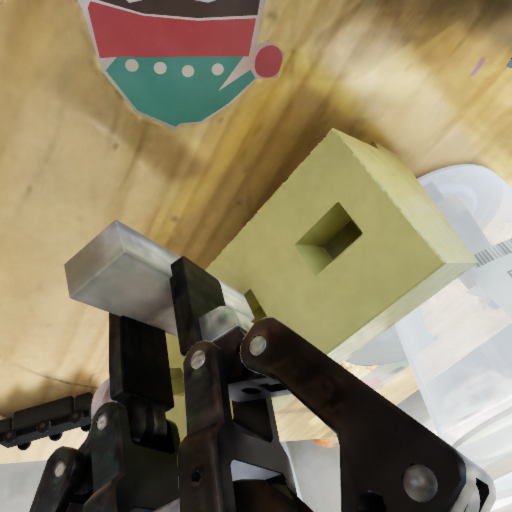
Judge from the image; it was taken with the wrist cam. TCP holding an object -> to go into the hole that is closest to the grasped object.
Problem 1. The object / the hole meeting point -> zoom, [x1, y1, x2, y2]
[70, 220, 340, 490]
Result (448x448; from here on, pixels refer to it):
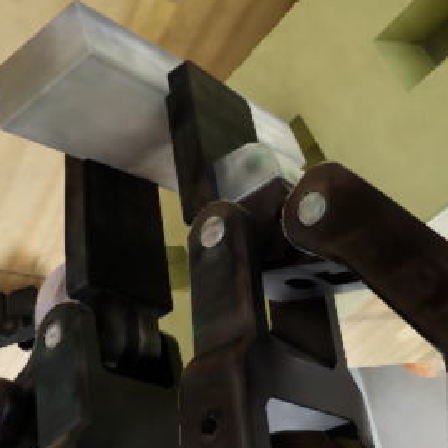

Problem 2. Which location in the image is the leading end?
[261, 167]

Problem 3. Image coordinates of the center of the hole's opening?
[284, 166]

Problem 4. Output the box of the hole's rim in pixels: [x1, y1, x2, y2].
[243, 113, 329, 217]

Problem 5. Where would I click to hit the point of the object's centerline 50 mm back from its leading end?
[130, 106]

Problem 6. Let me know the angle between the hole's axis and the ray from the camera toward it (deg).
41 degrees

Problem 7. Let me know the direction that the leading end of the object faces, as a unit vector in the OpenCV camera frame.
[0.51, 0.37, 0.77]

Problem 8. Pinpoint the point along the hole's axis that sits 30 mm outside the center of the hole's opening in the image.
[203, 179]

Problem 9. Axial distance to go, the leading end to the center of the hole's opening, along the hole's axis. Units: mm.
6.8 mm

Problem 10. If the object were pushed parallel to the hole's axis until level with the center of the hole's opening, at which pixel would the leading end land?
[278, 164]

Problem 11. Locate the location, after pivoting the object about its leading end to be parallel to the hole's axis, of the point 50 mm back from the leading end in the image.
[103, 192]

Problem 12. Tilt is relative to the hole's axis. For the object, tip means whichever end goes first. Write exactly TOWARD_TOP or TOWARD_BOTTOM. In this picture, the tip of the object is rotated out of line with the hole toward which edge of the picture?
TOWARD_BOTTOM

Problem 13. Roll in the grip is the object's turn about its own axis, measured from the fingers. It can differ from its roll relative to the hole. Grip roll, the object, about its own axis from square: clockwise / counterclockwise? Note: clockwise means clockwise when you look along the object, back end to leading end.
counterclockwise

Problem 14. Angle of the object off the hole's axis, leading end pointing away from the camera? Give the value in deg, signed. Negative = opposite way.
10

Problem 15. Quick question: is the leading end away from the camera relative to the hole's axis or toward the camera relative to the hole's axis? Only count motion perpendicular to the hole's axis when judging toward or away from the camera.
away

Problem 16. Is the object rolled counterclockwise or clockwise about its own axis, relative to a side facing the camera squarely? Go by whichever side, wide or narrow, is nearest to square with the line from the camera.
clockwise

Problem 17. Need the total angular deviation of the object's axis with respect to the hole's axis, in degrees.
22 degrees
